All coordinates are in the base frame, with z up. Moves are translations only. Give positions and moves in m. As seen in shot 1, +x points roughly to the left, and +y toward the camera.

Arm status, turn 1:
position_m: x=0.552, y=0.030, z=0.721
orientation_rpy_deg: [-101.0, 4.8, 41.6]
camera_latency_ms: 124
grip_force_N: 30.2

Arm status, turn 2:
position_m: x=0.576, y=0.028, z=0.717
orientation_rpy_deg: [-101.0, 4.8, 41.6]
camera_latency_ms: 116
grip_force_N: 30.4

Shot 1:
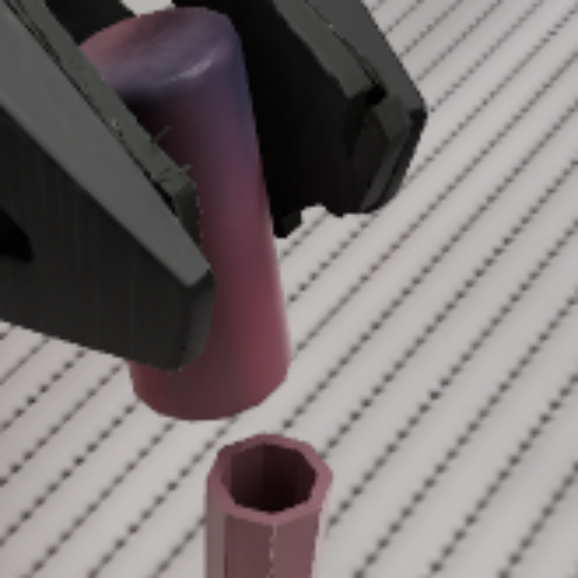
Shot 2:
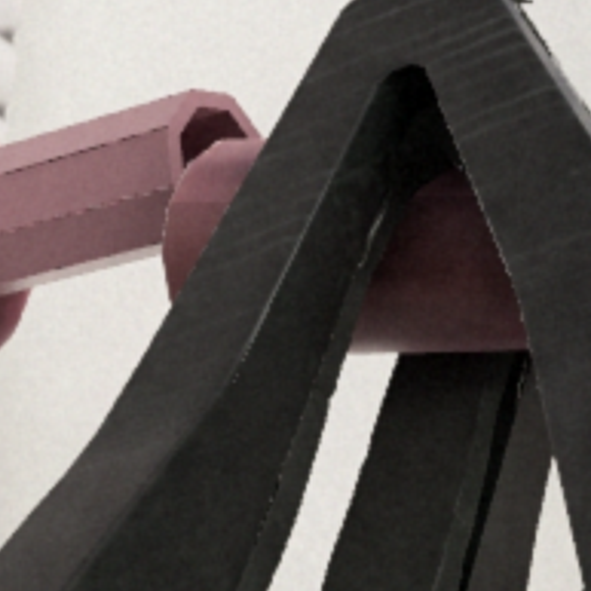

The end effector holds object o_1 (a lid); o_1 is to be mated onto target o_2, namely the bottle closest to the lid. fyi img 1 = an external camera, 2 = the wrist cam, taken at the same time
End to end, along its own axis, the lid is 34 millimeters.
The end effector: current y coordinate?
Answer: 0.028
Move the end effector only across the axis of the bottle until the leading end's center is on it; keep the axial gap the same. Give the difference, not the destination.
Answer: x=-0.005, y=0.009, z=0.000
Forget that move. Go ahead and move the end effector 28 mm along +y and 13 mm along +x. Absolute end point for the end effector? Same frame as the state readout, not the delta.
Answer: x=0.589, y=0.056, z=0.717
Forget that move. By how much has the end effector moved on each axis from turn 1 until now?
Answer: x=0.024, y=-0.002, z=-0.004
